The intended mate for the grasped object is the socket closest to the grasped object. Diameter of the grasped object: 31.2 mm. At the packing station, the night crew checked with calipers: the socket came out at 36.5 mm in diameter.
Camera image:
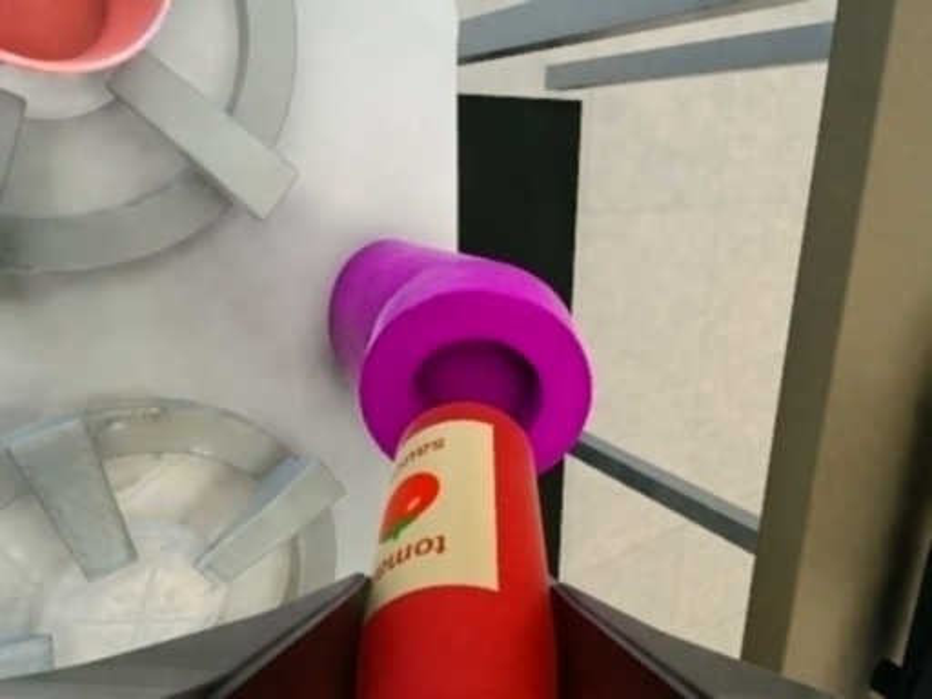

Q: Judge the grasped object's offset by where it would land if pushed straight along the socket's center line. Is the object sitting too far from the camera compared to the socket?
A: No
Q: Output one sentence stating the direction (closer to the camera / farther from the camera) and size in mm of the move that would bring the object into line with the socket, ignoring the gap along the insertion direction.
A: Move it 1.7 mm farther from the camera.
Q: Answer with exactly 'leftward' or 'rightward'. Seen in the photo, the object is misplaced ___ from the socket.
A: leftward
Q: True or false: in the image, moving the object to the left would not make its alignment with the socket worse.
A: False
